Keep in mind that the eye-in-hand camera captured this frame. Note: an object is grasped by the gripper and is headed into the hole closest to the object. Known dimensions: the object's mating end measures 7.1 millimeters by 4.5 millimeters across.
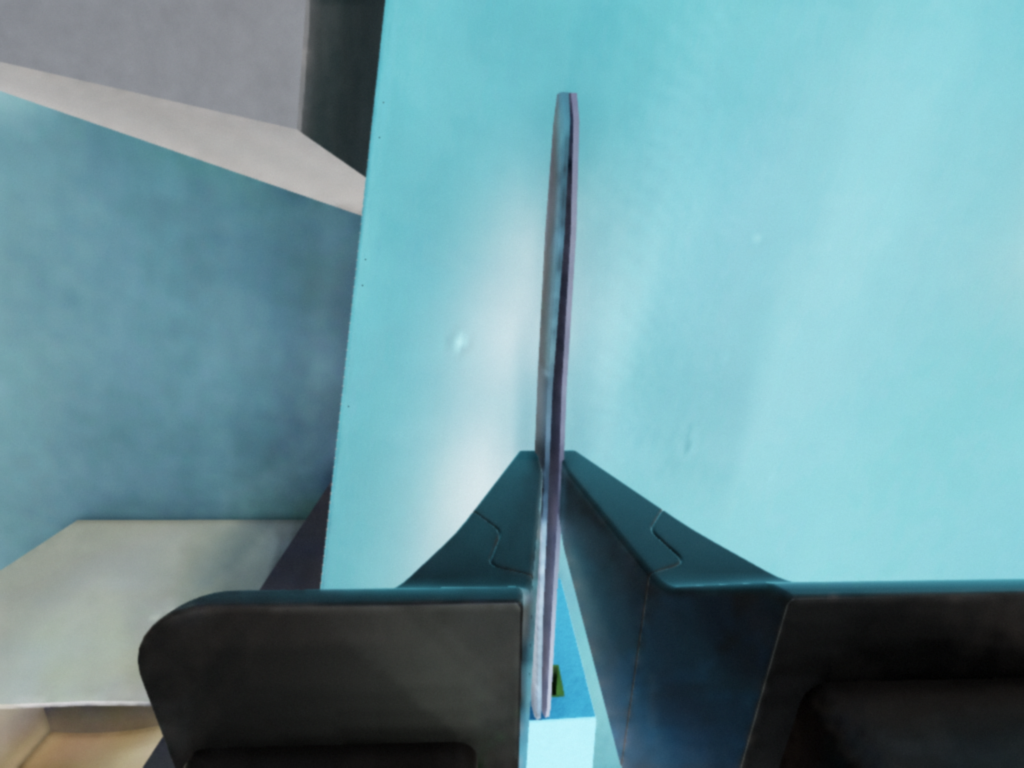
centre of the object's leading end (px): x=539, y=709
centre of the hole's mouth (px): x=548, y=680
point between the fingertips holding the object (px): x=542, y=471
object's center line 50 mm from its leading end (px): x=545, y=568
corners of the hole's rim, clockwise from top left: x=535, y=667, x=557, y=666, x=562, y=694, x=539, y=695
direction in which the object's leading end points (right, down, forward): [-0.01, 0.94, 0.33]
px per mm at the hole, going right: 3.3
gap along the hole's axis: 0.4 mm
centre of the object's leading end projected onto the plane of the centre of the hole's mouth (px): x=539, y=710

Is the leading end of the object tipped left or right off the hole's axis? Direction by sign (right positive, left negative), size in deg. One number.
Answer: 0

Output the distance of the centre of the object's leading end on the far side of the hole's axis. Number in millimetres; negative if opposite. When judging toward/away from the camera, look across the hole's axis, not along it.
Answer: -9.9

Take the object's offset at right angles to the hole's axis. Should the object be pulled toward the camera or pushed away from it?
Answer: pushed

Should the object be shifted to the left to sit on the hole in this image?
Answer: No

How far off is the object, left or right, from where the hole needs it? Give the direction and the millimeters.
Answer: 2.3 mm left

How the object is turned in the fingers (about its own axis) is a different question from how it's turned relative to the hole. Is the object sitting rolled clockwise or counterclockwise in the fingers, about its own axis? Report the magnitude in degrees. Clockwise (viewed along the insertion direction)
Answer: counterclockwise, 11°

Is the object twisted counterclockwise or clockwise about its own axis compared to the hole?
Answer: counterclockwise

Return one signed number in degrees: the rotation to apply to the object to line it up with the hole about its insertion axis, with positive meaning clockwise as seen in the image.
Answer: 9

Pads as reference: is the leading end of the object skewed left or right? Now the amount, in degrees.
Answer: 0°

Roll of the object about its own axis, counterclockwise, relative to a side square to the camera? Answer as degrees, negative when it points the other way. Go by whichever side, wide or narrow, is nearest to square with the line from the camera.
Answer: 19

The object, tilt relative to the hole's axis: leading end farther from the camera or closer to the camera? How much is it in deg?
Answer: farther, 4°

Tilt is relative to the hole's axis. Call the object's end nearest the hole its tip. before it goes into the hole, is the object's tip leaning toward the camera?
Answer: no
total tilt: 4°
